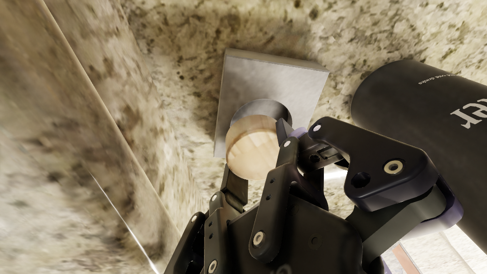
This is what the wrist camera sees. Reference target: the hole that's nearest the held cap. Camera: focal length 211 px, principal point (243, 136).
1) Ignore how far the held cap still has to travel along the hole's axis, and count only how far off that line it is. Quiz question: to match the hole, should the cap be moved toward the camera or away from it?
Toward it

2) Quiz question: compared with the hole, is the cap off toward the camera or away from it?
Away from it

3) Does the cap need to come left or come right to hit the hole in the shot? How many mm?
Right, 7.6 mm
